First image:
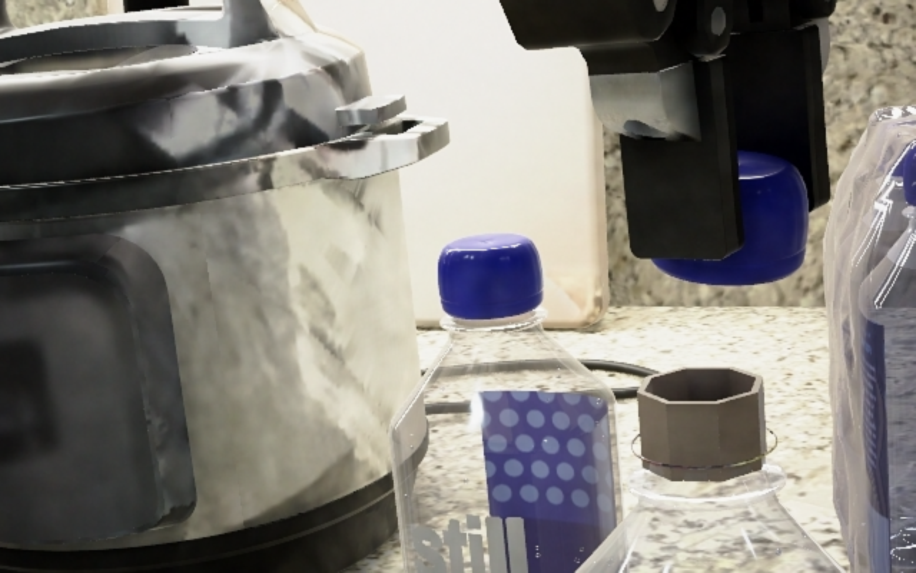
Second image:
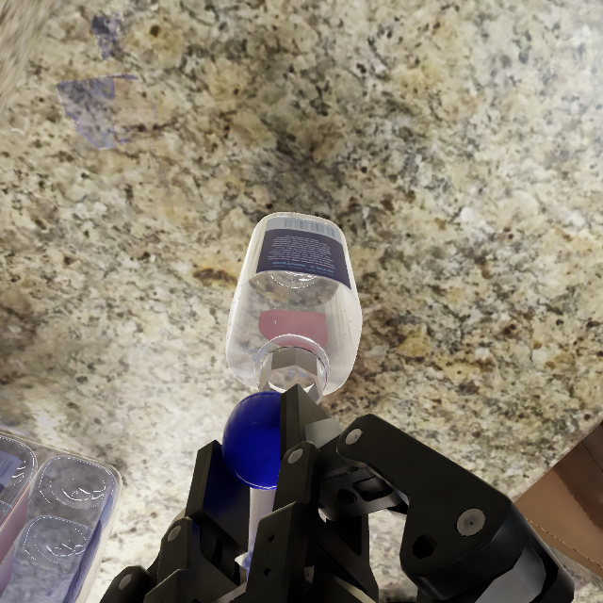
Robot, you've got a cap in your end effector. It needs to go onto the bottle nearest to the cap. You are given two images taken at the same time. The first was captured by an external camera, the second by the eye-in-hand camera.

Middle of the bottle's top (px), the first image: [700, 384]
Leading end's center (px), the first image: [726, 262]
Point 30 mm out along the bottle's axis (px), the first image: [691, 243]
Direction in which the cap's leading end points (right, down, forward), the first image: [0.03, 0.94, 0.33]
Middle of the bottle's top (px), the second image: [290, 393]
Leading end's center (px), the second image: [270, 427]
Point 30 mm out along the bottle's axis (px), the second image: [289, 437]
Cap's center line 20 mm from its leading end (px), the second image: [264, 456]
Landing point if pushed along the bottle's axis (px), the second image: [273, 392]
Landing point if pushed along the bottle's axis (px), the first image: [732, 379]

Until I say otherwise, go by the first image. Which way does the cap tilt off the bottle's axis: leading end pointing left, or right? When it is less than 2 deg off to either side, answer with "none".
Left

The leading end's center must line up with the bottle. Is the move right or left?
Left

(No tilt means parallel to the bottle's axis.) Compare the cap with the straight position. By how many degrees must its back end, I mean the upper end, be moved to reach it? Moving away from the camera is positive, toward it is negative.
+5°

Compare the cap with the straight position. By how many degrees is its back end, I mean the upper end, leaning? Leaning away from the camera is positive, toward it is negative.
-5°

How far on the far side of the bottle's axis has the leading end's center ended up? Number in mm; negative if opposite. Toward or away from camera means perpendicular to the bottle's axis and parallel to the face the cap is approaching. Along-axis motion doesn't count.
2.1

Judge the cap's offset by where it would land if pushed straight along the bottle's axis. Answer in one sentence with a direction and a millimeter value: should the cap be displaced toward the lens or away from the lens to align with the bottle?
It should be displaced 2.1 mm toward the lens.

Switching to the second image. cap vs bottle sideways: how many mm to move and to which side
7.1 mm, right

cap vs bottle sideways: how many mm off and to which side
7.1 mm, left
